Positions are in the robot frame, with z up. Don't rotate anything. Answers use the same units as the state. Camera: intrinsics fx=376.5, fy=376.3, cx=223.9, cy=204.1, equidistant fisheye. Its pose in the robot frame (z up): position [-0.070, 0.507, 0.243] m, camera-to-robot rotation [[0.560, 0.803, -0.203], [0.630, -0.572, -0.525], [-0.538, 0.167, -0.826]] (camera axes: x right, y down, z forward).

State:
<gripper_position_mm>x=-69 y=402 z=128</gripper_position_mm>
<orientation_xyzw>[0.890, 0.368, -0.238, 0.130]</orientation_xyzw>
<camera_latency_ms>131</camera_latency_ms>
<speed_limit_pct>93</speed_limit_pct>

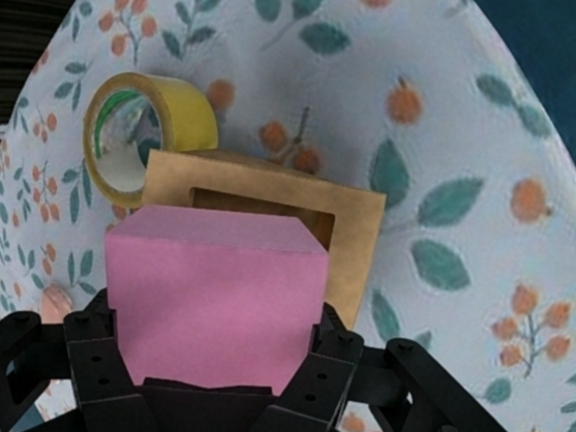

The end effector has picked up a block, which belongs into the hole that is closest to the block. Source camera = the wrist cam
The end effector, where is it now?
x=-69 y=402 z=128
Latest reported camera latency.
131 ms
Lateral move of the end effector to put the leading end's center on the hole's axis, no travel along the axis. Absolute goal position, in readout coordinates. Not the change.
x=-62 y=414 z=119
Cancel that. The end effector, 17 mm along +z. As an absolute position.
x=-69 y=402 z=145
